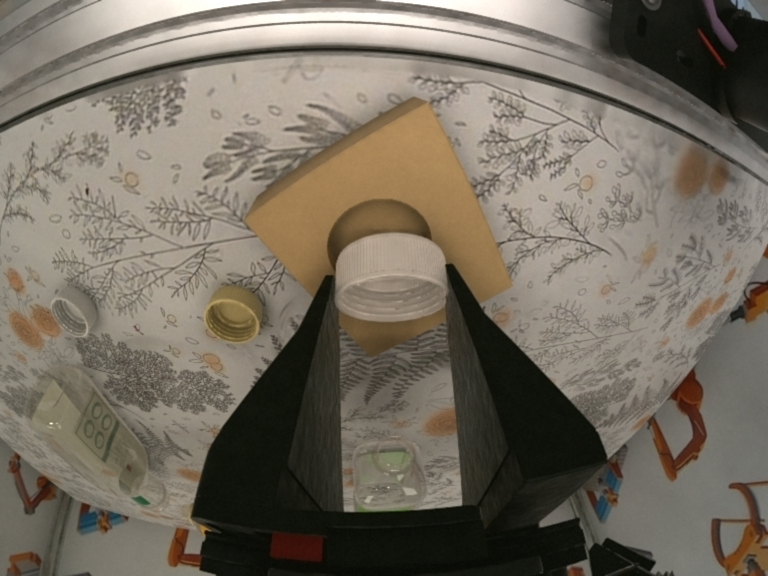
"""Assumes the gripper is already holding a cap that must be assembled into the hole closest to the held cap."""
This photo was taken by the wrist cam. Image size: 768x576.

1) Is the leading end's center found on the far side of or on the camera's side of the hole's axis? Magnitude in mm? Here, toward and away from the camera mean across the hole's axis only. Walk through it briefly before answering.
Leading end at [390, 261], hole at [380, 248]
Gap along the axis ≈ 8.8 mm
Pushed straight in, it lands at [387, 249]
Its miss has a component of 3.0 px away from the camera
Scale that way ≈ 2.2 px/mm
Offset = 3.0 / 2.2 = 1.4 mm
Answer: far side, 1.4 mm
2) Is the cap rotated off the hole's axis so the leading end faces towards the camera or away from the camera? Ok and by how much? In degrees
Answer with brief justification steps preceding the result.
Leading end at [390, 261]
10 mm back along its center line: [391, 285]
If it were straight, that would be at [394, 276]
The difference has a component of 10.3 px away from the camera
At about 2.3 px/mm, that's 10.3 / 2.3 = 4.5 mm
Its tail end leans asin(4.5 / 10) = 27° that way, so its leading end points towards the camera
Answer: towards, 27°
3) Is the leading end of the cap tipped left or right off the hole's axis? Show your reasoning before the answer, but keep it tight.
Leading end at [390, 261]
10 mm back along its center line: [391, 285]
If it were straight, that would be at [394, 276]
The difference has a component of 4.4 px left
At about 2.85 px/mm, that's 4.4 / 2.85 = 1.5 mm
Its tail end leans asin(1.5 / 10) = 9° that way, so its leading end points right
Answer: right
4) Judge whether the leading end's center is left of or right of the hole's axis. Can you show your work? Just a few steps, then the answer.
Leading end at [390, 261], hole at [380, 248]
Gap along the axis ≈ 8.8 mm
Pushed straight in, it lands at [387, 249]
Its miss has a component of 6.9 px right
Scale that way ≈ 2.56 px/mm
Offset = 6.9 / 2.56 = 2.7 mm
Answer: right
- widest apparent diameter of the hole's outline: 105 px
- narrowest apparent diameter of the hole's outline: 91 px
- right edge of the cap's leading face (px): [443, 256]
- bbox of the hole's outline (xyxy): [327, 198, 431, 290]
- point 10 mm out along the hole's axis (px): [383, 261]
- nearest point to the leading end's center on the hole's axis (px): [382, 259]
